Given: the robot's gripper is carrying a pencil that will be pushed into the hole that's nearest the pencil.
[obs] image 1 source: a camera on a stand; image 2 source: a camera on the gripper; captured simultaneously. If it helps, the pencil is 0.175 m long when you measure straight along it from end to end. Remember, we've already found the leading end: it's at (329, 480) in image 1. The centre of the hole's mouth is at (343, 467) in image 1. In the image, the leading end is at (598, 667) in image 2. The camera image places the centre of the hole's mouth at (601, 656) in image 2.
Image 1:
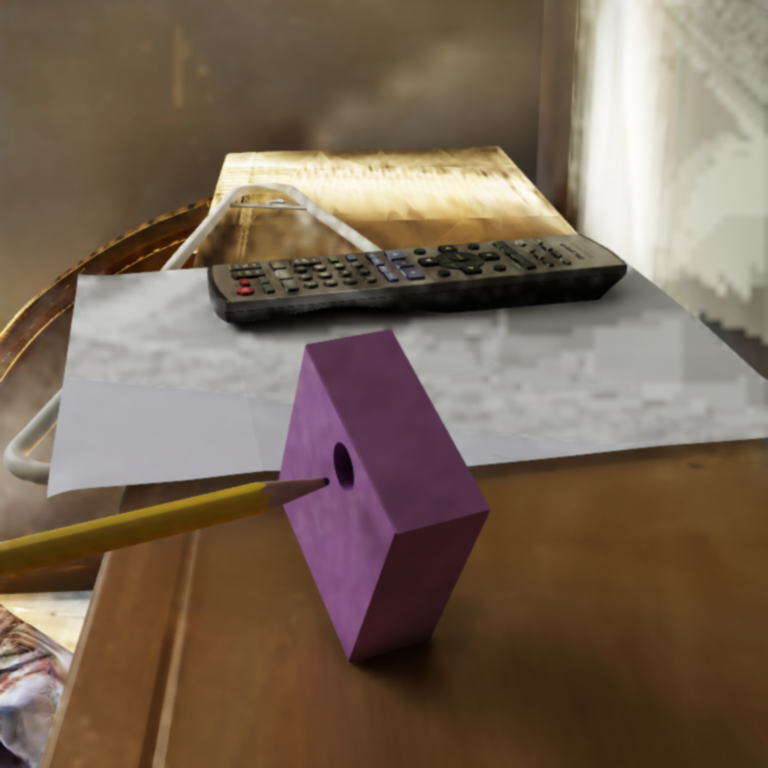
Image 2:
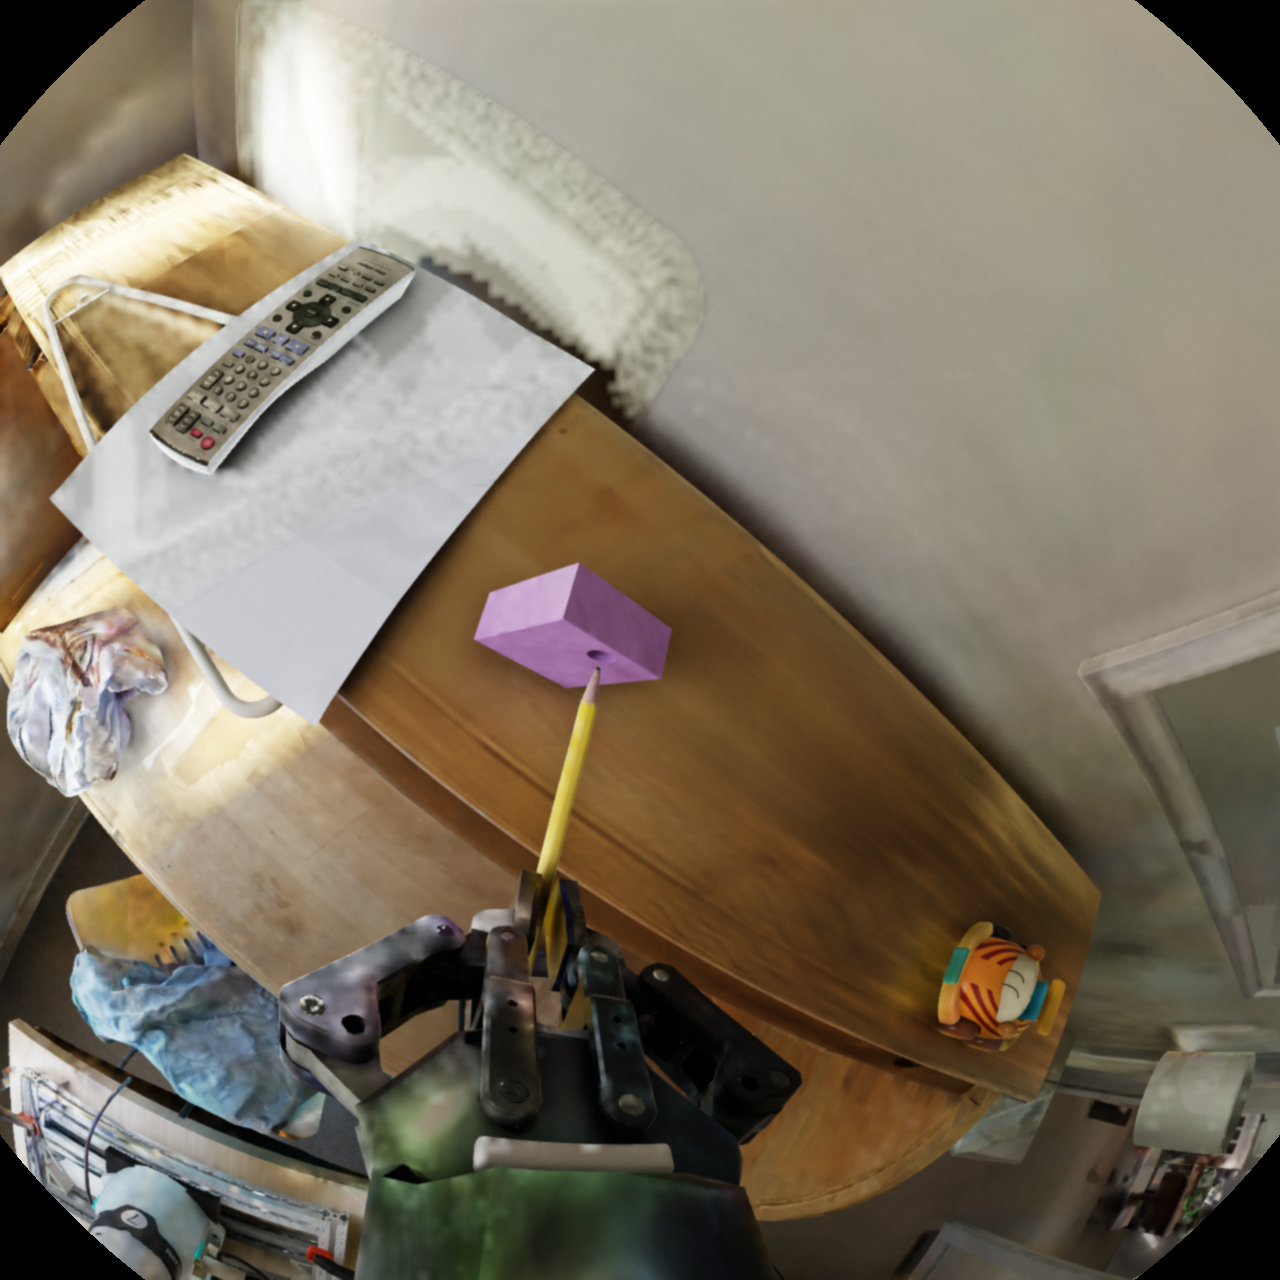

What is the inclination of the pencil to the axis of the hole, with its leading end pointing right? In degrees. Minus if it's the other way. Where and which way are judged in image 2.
1

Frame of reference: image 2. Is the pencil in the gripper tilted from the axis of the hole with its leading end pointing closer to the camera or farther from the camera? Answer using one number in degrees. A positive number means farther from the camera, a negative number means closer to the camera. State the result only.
-1

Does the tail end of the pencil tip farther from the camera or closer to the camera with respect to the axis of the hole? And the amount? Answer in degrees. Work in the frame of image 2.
1° farther

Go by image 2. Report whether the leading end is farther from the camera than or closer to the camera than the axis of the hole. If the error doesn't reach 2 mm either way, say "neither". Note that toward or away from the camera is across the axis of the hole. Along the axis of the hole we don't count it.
Farther

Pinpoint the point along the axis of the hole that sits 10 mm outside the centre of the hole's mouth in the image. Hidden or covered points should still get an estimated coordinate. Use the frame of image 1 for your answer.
(304, 476)

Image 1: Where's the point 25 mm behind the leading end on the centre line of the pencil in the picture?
(226, 505)

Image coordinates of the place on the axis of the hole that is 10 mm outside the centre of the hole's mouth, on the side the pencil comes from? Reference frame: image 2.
(596, 679)

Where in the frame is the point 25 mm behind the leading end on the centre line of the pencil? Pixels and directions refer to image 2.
(582, 726)

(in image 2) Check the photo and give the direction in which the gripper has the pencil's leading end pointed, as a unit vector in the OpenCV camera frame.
[0.22, -0.90, 0.38]

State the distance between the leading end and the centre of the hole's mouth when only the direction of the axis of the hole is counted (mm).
4

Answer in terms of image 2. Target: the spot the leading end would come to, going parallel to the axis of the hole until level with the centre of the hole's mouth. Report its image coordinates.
(600, 658)

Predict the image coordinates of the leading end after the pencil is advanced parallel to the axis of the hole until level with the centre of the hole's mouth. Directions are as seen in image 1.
(344, 477)

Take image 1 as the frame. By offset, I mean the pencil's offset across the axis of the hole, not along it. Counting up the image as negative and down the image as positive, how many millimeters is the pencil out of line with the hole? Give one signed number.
+2 mm

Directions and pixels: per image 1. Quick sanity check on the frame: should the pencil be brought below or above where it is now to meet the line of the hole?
Above
